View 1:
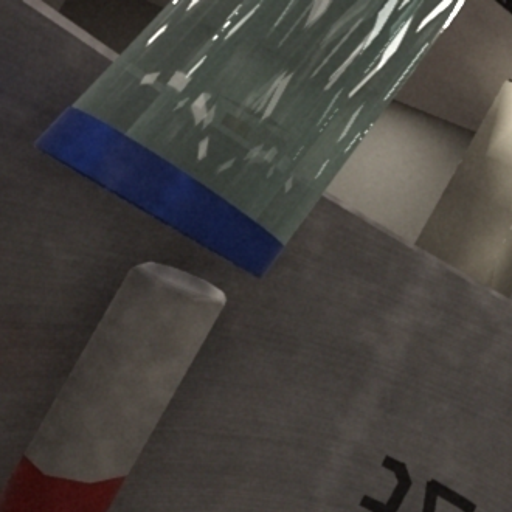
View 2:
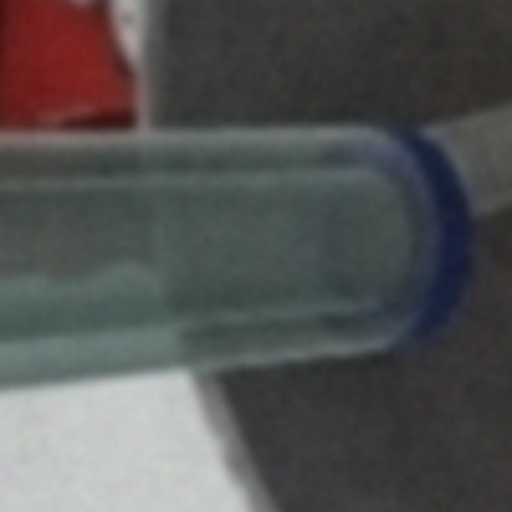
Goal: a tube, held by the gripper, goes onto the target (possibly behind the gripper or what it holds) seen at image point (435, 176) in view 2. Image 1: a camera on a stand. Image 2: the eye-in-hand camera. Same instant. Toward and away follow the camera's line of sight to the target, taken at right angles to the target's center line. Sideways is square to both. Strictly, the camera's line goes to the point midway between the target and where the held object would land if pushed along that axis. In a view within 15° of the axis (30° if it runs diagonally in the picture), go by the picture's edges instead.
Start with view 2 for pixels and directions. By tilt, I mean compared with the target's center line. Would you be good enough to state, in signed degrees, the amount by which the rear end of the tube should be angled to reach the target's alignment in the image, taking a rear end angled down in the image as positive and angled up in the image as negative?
+11°

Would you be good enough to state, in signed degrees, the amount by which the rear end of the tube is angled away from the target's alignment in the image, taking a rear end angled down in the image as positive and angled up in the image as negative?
-11°

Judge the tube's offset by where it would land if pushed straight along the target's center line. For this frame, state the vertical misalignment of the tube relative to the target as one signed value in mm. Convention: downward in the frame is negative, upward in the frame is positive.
-6 mm

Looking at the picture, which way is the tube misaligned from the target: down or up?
Down

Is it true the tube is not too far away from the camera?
No

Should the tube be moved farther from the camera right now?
No

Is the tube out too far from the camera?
Yes
